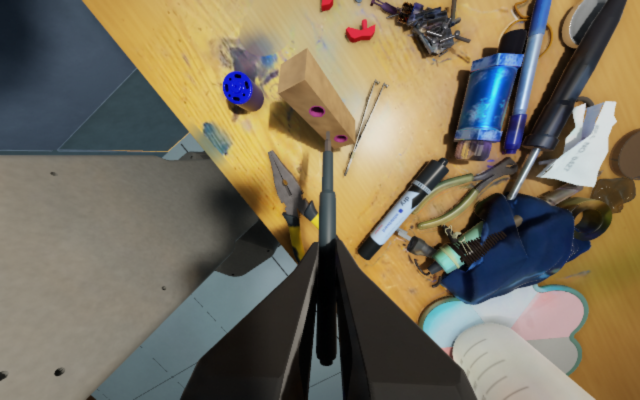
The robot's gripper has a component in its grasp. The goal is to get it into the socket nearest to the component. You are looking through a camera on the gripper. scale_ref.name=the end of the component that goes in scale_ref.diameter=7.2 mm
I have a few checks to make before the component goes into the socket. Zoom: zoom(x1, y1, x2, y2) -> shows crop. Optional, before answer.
zoom(280, 80, 380, 180)
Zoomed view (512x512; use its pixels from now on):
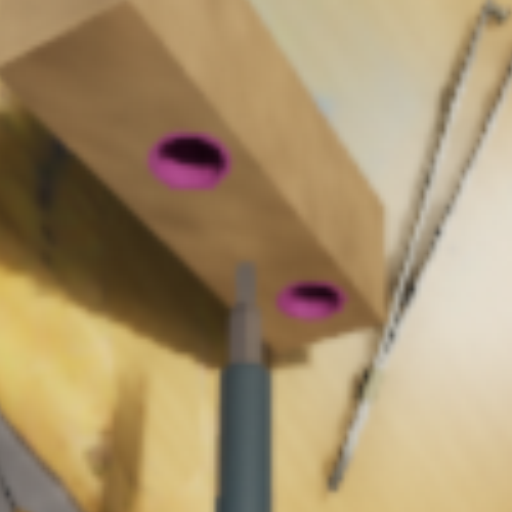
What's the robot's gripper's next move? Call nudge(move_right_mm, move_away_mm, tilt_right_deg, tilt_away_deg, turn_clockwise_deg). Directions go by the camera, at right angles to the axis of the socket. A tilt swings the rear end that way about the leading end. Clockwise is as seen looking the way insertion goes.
nudge(-8.4, -5.3, -1, 2, 0)
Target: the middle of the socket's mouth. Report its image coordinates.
[189, 162]
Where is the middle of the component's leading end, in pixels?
[246, 263]
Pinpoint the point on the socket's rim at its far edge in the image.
[189, 186]
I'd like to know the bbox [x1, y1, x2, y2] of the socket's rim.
[154, 136, 224, 186]
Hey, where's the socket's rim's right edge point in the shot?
[224, 163]
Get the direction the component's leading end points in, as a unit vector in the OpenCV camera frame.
[0.02, -0.95, 0.31]
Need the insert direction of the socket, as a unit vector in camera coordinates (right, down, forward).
[0.04, -0.96, 0.27]
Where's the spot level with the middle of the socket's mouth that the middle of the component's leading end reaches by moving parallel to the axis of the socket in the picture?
[248, 191]
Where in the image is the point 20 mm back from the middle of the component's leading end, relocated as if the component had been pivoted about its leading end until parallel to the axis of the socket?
[241, 393]
